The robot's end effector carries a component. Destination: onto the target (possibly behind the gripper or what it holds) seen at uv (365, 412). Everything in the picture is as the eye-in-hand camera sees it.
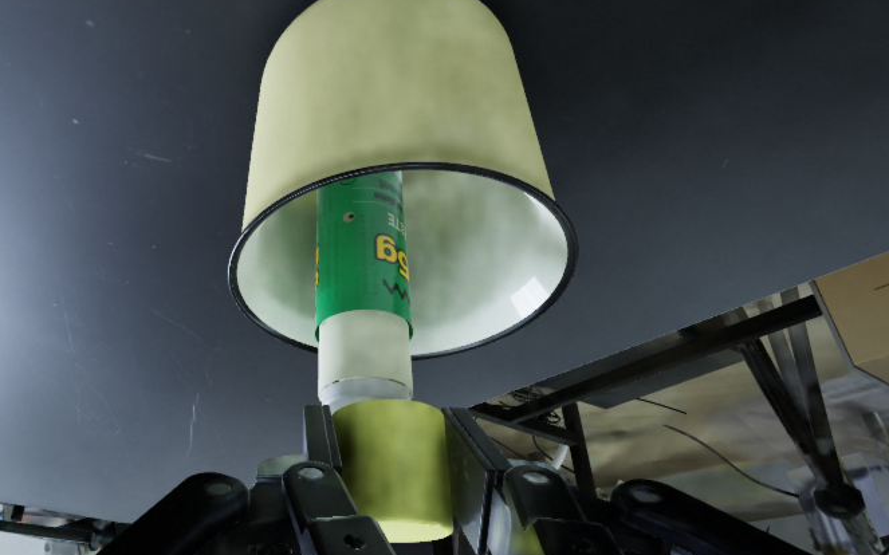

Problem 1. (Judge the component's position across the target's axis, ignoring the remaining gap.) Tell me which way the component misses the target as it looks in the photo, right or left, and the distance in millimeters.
Right, 5.6 millimeters
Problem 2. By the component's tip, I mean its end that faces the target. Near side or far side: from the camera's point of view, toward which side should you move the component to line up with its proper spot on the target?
Far side
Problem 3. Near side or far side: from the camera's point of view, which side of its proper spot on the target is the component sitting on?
Near side
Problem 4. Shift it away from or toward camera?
Away
